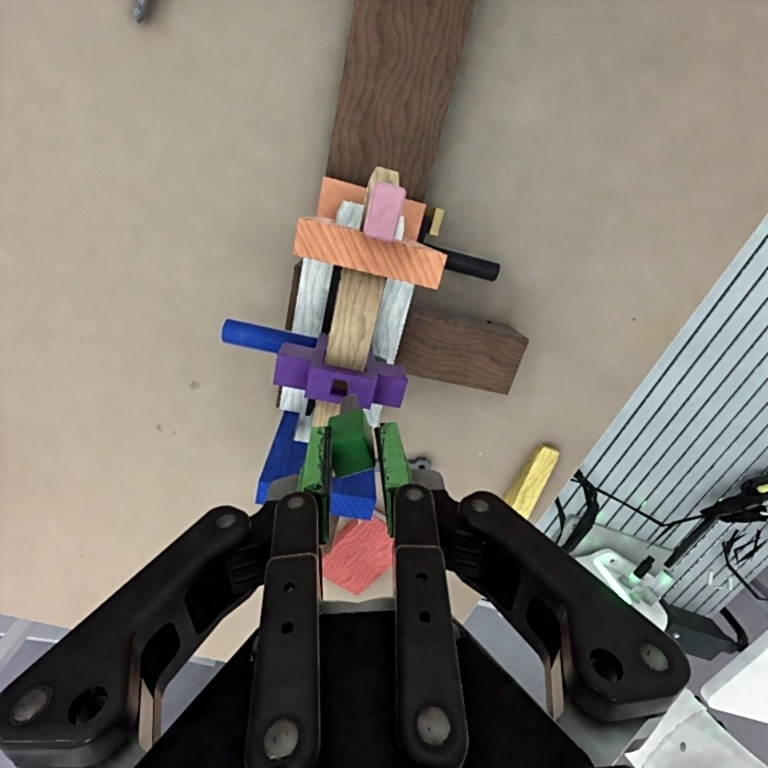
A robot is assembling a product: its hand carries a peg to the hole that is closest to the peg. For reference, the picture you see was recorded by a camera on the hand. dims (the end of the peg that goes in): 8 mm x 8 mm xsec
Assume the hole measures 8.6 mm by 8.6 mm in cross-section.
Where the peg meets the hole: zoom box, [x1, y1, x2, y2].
[300, 350, 400, 450]
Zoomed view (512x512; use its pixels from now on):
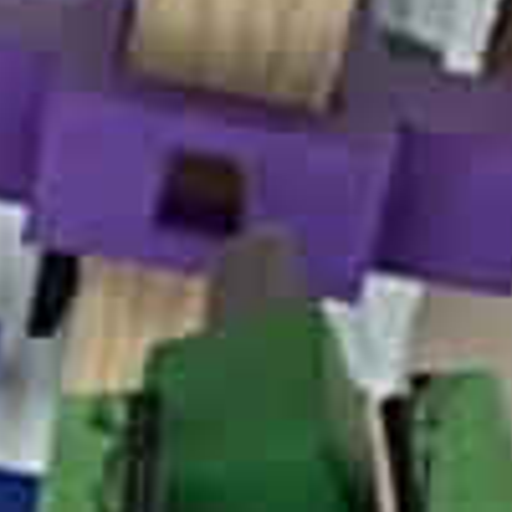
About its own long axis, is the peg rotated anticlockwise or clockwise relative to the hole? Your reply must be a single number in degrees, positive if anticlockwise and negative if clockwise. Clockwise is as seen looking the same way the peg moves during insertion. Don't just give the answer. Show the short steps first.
Across its leading end, its midline runs from (233, 263) to (291, 245)
Matched to the hole, that would run from (232, 248) to (292, 259)
So it's rolled about 30° anticlockwise
Answer: 30
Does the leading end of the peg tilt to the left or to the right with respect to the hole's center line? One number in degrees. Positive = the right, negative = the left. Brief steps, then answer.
Leading end at (262, 254)
30 mm back along its center line: (259, 407)
If it were straight, that would be at (258, 409)
The difference has a component of 1.1 px to the right
At about 12.22 px/mm, that's 1.1 / 12.22 = 0.1 mm
Its back end leans asin(0.1 / 30) = 0° that way
Answer: 0
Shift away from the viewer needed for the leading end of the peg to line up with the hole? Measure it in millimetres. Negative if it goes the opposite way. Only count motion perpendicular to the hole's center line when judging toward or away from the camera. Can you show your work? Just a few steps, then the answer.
Leading end at (262, 254), hole at (207, 199)
Gap along the axis ≈ 16.9 mm
Pushed straight in, it lands at (264, 184)
Its miss has a component of 17.8 px toward the viewer
Scale that way ≈ 8.89 px/mm
Offset = 17.8 / 8.89 = 2.0 mm
Answer: 2.0
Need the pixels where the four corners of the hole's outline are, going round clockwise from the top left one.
(171, 149), (261, 167), (243, 247), (154, 231)
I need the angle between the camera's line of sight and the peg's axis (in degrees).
25°
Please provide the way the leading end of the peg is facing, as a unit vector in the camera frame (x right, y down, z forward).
[-0.07, -0.38, 0.92]
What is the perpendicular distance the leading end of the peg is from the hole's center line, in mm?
6.0 mm
